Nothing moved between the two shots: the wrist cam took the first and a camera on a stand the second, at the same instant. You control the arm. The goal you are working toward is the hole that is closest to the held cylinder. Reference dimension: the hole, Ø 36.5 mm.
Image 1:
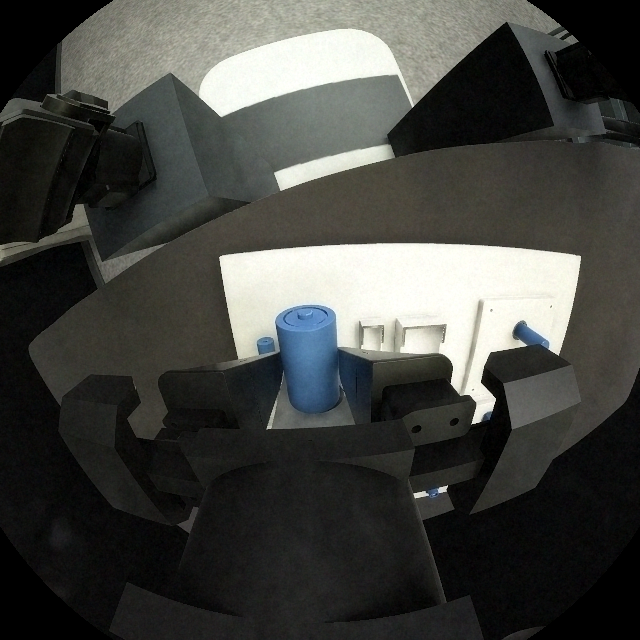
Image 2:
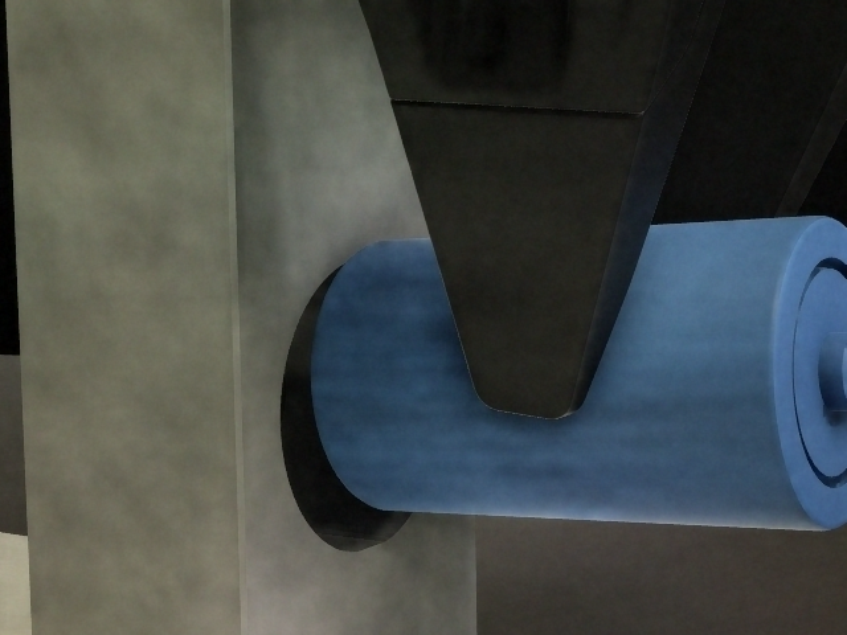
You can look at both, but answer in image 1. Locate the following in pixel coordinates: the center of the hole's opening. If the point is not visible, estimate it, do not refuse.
(316, 394)
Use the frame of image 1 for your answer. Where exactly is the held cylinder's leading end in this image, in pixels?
(314, 396)
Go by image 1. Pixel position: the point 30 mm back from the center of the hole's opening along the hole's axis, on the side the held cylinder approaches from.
(311, 356)
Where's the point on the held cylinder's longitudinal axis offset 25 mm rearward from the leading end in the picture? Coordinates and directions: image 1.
(310, 365)
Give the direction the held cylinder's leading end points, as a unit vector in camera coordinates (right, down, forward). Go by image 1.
[0.07, 0.90, 0.44]
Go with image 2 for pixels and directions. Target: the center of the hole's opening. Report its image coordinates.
(368, 404)
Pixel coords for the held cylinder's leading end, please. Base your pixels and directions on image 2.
(386, 375)
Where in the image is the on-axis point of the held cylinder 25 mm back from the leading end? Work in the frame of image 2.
(562, 374)
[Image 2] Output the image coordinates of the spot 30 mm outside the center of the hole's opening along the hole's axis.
(583, 420)
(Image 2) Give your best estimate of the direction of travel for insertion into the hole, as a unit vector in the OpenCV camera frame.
[-0.85, -0.04, 0.53]
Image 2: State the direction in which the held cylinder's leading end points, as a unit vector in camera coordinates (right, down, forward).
[-0.83, 0.02, 0.55]
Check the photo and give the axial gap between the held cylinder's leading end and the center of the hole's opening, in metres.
0.002
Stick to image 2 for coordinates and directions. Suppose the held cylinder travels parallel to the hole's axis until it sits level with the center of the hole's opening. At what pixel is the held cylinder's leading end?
(373, 374)
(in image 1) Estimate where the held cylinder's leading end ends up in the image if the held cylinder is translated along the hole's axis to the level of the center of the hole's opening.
(314, 398)
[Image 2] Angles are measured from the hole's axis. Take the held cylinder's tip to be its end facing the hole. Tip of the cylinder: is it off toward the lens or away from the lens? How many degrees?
Away from the lens, 2°
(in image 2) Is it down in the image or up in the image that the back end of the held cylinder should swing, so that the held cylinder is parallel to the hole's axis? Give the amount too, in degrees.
3 degrees down
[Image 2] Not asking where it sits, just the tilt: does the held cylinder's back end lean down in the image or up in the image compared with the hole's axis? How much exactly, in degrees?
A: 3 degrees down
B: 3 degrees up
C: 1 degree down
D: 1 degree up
B
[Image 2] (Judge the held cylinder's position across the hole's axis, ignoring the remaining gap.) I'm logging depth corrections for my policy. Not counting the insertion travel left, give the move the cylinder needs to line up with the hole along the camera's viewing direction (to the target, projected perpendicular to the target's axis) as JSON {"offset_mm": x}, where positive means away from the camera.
{"offset_mm": -1}
